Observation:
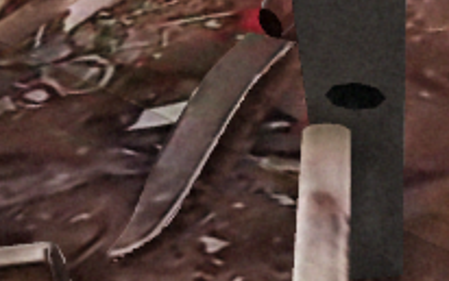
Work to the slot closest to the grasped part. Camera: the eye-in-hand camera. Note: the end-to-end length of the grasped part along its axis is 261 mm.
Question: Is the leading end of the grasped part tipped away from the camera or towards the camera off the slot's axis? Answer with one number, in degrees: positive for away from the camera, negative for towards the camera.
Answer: 0

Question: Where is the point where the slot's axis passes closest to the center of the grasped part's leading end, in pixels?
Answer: (355, 99)

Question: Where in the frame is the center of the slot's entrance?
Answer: (355, 96)

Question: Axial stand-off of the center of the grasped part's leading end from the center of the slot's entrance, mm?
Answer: 1.1 mm

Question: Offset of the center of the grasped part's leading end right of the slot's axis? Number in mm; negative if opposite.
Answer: -8.3

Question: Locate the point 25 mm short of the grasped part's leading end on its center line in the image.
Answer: (324, 186)

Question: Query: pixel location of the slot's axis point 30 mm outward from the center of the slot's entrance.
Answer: (356, 165)

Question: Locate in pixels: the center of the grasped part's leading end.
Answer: (326, 130)

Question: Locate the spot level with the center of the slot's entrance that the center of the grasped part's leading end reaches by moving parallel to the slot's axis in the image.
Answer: (326, 128)

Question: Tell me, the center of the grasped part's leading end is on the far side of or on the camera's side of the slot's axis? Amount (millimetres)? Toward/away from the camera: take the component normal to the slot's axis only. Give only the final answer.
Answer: 8.5 mm to the far side

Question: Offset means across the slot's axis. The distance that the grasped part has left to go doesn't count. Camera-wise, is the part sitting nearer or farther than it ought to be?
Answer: farther
